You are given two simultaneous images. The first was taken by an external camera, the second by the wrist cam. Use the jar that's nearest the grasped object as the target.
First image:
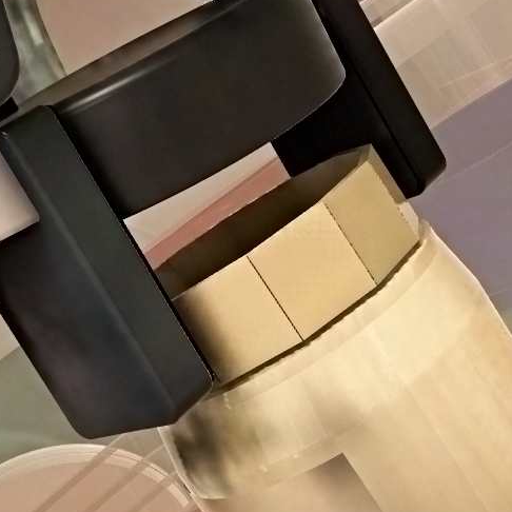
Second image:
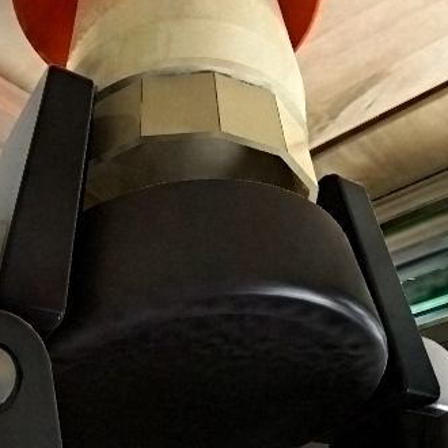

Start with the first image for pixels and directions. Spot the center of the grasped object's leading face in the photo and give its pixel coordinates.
(179, 160)
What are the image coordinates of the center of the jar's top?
(232, 234)
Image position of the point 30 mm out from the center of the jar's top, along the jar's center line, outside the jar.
(103, 41)
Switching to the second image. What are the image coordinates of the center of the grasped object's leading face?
(189, 290)
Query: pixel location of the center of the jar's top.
(188, 217)
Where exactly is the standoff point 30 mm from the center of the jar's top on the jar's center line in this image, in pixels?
(198, 433)
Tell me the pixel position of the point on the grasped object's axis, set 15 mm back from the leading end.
(200, 400)
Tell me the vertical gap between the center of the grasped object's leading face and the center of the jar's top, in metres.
0.0120 m
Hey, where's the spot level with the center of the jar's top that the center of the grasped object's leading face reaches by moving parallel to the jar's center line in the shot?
(186, 219)
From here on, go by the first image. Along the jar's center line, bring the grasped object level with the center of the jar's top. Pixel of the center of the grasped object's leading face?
(230, 235)
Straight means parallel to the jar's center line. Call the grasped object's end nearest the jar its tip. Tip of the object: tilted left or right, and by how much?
Left by 5°
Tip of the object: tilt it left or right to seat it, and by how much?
Right by 5°
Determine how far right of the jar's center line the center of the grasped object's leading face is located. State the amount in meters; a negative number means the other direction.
-0.0004
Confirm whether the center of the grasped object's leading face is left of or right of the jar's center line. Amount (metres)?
left, 0.0004 m
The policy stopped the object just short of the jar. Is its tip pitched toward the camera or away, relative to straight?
Its tip is pitched away from the camera.
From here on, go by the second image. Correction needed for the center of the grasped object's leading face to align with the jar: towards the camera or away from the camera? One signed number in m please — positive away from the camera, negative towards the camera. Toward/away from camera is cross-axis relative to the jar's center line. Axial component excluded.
-0.0005
